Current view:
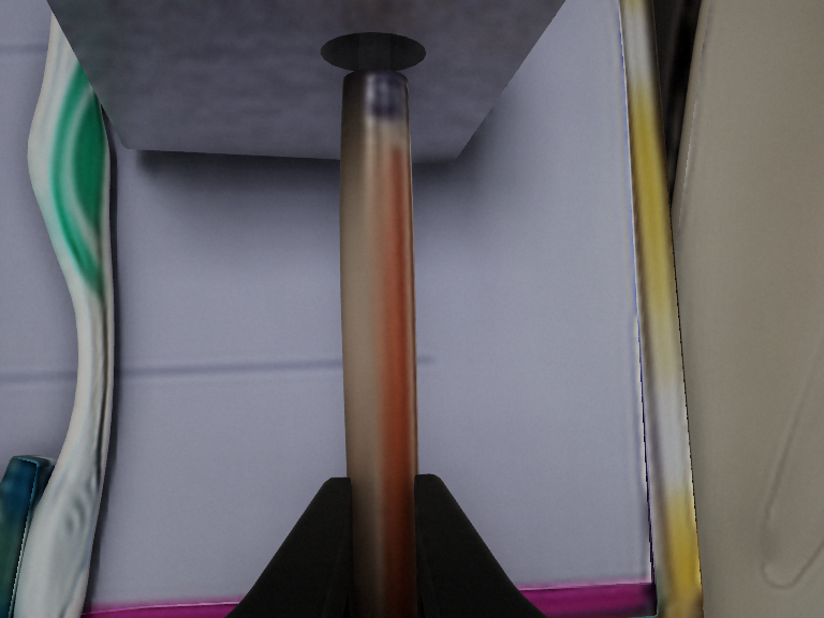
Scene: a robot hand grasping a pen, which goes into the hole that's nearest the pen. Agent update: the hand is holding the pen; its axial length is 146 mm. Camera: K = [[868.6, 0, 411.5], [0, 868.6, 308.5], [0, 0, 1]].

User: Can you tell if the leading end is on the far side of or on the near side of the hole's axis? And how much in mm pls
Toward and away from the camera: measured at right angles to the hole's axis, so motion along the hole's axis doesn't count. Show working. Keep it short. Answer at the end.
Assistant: Leading end at (375, 80), hole at (373, 53)
Gap along the axis ≈ 3.2 mm
Pushed straight in, it lands at (375, 59)
Its miss has a component of 5.5 px to the far side
Scale that way ≈ 2.95 px/mm
Offset = 5.5 / 2.95 = 1.9 mm
=> far side, 1.9 mm
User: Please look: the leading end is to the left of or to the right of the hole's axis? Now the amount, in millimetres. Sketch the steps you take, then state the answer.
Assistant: Leading end at (375, 80), hole at (373, 53)
Gap along the axis ≈ 3.2 mm
Pushed straight in, it lands at (375, 59)
Its miss has a component of 2.1 px right
Scale that way ≈ 7.0 px/mm
Offset = 2.1 / 7.0 = 0.3 mm
=> right, 0.3 mm
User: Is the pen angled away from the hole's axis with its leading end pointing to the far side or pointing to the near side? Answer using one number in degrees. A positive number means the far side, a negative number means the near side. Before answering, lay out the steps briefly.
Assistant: If it were straight, the pen would be seen about 68° from end-on
It's seen about 67° from end-on
Its back end leans 68 - 67 = 1° to the near side, so its leading end points to the far side
=> 1
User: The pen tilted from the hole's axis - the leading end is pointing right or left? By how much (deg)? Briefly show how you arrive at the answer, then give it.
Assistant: Leading end at (375, 80)
50 mm back along its center line: (382, 431)
If it were straight, that would be at (372, 431)
The difference has a component of 9.2 px right
At about 7.39 px/mm, that's 9.2 / 7.39 = 1.2 mm
Its back end leans asin(1.2 / 50) = 1° that way, so its leading end points left
=> left, 1 degree
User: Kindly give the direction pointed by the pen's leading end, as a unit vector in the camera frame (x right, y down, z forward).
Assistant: [-0.02, -0.99, 0.15]
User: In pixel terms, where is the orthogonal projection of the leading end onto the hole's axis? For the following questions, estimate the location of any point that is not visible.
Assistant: (373, 75)
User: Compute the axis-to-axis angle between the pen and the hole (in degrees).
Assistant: 2 degrees
